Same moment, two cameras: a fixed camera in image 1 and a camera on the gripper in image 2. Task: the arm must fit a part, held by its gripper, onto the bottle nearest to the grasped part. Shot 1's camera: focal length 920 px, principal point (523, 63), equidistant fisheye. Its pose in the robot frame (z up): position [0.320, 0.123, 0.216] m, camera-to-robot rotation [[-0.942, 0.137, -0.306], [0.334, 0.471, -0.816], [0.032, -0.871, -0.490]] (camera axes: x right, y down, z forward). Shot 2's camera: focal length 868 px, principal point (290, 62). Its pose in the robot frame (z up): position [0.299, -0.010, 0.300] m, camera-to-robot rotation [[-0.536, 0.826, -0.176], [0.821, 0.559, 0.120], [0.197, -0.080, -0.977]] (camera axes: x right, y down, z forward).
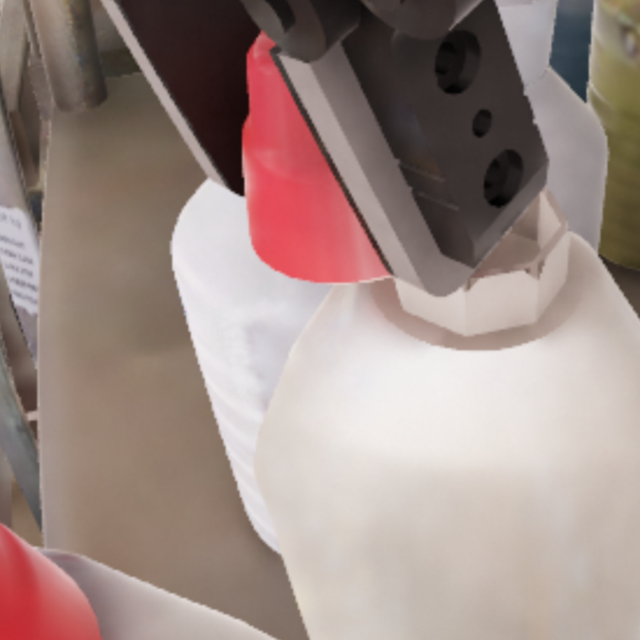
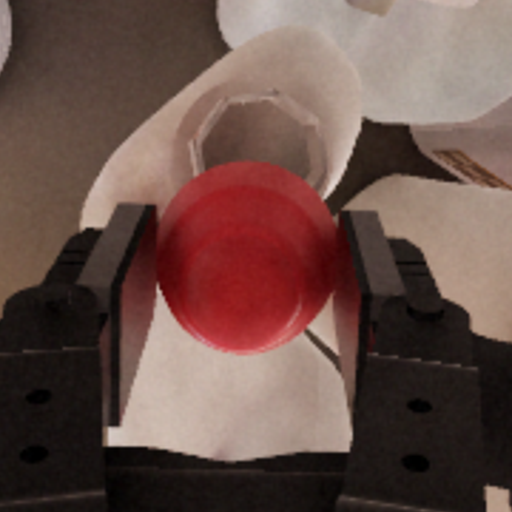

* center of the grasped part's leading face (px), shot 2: (247, 253)
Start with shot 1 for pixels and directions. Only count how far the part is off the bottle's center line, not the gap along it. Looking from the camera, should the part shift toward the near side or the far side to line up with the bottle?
Far side
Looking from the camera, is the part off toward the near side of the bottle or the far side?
Near side
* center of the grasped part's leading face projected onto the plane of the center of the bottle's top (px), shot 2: (239, 246)
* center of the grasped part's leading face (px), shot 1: (371, 208)
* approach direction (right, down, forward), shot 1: [-0.03, 0.87, 0.49]
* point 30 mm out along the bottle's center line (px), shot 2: (292, 162)
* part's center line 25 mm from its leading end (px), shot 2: (242, 284)
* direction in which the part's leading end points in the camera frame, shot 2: [-0.02, 0.02, 1.00]
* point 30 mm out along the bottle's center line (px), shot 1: (479, 45)
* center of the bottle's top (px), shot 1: (478, 217)
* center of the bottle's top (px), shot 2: (262, 157)
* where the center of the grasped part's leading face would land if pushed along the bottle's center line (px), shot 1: (376, 261)
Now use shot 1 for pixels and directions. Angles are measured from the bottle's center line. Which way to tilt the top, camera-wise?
Toward the camera.
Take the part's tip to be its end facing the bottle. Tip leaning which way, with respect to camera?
Toward the camera.
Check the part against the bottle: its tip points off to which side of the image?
Right
